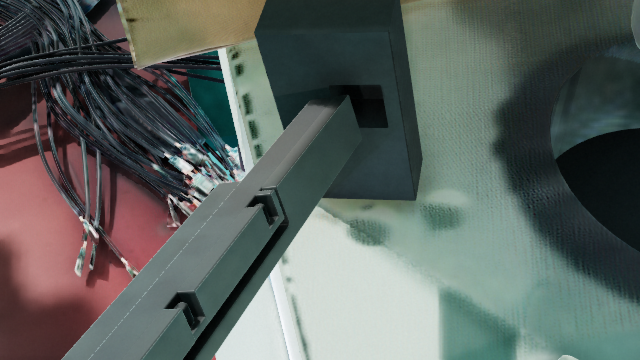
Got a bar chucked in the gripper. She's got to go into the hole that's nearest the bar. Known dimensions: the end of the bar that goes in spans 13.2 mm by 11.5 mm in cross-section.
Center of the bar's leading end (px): (336, 119)
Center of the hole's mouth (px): (359, 106)
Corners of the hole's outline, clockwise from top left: (328, 85), (380, 84), (388, 127), (338, 127)
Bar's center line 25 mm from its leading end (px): (302, 163)
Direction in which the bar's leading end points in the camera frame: [0.35, -0.49, 0.80]
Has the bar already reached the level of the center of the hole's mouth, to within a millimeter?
No
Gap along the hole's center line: 9.1 mm
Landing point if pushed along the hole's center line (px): (342, 95)
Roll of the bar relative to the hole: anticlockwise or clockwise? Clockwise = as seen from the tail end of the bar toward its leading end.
Anticlockwise
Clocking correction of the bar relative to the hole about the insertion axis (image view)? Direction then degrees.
CW 12 deg
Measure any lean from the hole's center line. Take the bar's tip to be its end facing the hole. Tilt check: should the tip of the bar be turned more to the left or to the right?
left
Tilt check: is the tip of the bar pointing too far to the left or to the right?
right
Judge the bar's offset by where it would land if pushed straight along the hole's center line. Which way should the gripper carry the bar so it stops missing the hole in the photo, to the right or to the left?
It should carry it to the right.
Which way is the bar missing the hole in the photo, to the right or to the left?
It's missing it to the left.
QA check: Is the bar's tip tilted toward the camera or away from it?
The tip is tilted 15° away from the camera.
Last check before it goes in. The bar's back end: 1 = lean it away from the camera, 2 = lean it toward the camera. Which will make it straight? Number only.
1
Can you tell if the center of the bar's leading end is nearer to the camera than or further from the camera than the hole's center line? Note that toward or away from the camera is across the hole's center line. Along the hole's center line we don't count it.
Nearer
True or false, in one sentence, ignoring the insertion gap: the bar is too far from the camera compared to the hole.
False, it is not too far from the camera.
